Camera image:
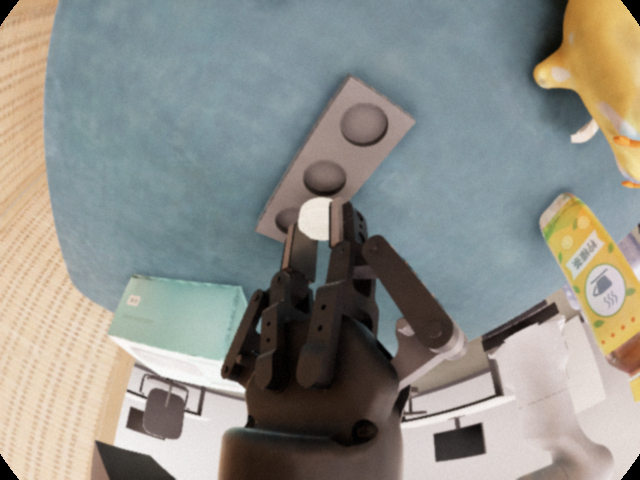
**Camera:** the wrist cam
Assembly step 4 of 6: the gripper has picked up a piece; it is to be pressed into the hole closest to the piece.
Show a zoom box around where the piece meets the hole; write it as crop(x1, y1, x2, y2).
crop(270, 120, 390, 240)
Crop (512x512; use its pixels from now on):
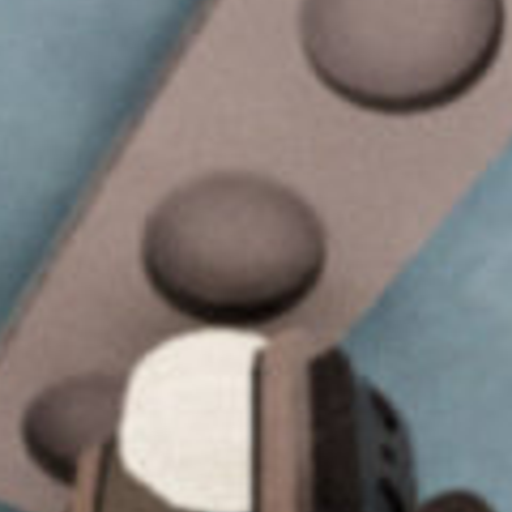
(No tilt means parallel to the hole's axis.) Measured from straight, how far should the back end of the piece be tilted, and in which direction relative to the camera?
5°, toward the camera
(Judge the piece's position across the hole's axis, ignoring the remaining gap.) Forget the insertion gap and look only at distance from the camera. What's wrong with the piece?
Too far from the camera.
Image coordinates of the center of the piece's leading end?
[222, 397]
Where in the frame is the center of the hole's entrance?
[233, 251]
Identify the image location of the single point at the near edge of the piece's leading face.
[223, 326]
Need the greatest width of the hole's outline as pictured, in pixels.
185 px
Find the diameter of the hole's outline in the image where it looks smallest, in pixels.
155 px
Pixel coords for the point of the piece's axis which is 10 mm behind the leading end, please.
[220, 445]
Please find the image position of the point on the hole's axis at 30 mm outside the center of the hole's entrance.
[230, 365]
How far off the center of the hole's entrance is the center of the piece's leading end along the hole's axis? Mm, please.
21.8 mm
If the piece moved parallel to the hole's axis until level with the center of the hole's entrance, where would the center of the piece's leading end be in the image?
[224, 315]
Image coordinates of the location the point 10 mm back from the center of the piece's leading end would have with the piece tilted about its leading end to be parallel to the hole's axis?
[220, 441]
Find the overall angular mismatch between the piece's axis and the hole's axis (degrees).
5 degrees
